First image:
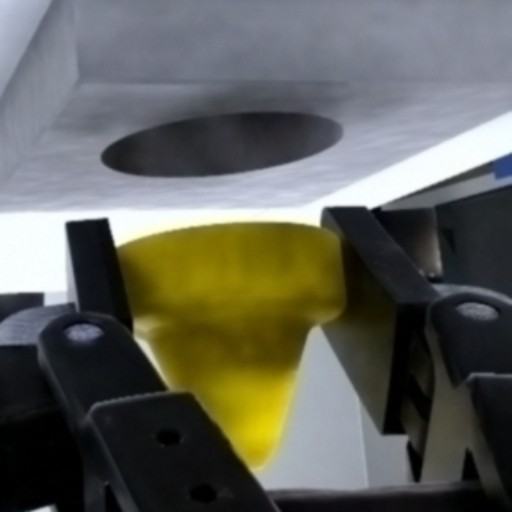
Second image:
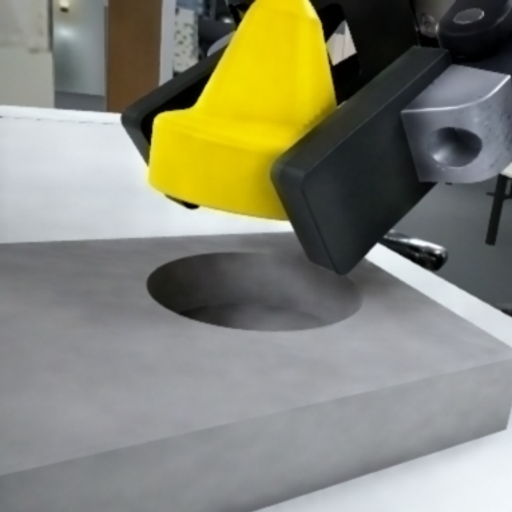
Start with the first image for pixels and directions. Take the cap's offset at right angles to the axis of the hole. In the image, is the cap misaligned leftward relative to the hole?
Yes
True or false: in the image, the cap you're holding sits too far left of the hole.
True
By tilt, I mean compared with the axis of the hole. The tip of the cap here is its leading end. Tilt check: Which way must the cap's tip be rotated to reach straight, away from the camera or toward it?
The tip must be rotated 5° toward the camera.
